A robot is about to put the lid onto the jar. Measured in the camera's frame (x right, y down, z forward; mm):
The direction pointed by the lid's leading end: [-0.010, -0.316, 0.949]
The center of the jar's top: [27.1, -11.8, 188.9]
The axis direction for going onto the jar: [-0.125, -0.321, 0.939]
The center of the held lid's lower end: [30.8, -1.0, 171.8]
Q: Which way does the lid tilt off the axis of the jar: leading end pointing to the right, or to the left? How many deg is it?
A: Right, 7°
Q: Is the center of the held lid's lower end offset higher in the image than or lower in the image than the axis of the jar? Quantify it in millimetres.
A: Lower, 5 mm
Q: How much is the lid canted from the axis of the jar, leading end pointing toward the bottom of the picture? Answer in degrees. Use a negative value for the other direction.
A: 0
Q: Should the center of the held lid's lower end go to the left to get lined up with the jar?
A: Yes
